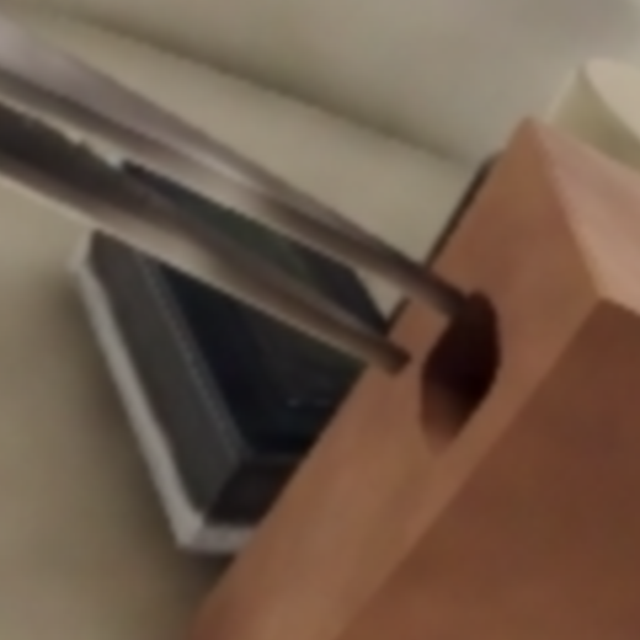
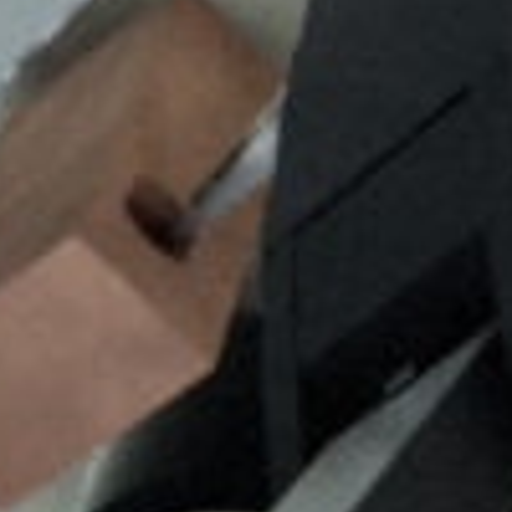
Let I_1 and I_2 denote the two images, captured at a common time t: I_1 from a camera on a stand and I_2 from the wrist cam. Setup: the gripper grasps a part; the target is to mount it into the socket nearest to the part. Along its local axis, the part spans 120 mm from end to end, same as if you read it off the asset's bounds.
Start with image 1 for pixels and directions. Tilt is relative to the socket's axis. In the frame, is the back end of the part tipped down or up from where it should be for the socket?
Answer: up
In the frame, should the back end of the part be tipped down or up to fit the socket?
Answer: down
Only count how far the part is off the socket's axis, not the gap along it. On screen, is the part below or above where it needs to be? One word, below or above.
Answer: above
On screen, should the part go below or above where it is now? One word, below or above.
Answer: below
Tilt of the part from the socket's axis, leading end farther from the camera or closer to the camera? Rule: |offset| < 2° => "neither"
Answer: farther
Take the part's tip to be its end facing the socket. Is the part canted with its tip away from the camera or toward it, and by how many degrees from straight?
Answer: Tip away from the camera, 14°
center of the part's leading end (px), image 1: [429, 335]
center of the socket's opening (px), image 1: [457, 370]
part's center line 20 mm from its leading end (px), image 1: [188, 198]
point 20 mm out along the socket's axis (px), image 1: [188, 255]
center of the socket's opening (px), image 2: [161, 218]
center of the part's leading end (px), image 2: [183, 219]
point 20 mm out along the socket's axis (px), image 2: [280, 133]
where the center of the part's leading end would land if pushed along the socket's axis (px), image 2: [168, 230]
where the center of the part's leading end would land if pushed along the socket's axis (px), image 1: [460, 349]
